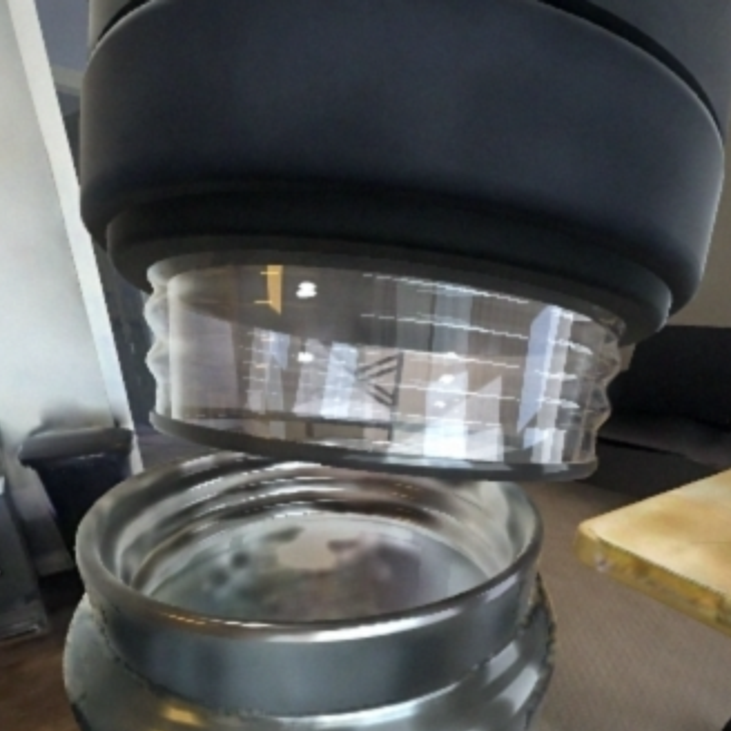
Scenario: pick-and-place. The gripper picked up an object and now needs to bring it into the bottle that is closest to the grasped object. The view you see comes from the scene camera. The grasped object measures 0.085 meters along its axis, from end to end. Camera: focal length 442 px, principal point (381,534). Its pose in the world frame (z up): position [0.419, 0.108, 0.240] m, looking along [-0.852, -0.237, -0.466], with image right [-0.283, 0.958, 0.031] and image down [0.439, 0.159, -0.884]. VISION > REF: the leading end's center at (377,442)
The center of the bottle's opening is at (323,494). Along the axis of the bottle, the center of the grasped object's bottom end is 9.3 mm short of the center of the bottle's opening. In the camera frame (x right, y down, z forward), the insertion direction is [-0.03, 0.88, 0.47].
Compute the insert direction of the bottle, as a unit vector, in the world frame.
[0.00, 0.00, -1.00]

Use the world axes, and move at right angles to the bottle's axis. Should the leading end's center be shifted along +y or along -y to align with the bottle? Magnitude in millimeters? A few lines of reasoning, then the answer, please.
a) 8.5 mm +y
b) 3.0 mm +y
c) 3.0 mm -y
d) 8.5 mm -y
Move right ≈ -9.2 mm, along [-0.34, 0.94, 0.00]
Move to the far side ≈ -0.3 mm, along [-0.94, -0.34, 0.00]
y: -9.2 × 0.94 + -0.3 × -0.34 = -8.5 mm
=> d

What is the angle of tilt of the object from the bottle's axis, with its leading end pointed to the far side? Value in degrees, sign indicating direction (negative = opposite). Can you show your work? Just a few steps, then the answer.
If it were straight, the object would be seen about 74° from end-on
It's seen about 85° from end-on
Its upper end leans 85 - 74 = 11° to the far side, so its leading end points to the near side
=> -11

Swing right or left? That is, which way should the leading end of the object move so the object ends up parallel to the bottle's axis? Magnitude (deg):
5° right

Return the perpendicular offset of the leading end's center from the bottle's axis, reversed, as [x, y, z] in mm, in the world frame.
[3.4, -8.5, 0.0]
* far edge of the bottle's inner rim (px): (331,439)
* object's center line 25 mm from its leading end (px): (396,275)
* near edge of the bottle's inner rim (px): (306,623)
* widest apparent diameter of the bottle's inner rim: 434 px
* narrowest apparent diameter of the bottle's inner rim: 182 px
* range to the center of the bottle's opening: 7.8 cm
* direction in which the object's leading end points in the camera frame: [-0.11, 0.95, 0.29]
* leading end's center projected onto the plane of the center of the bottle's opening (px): (376,494)
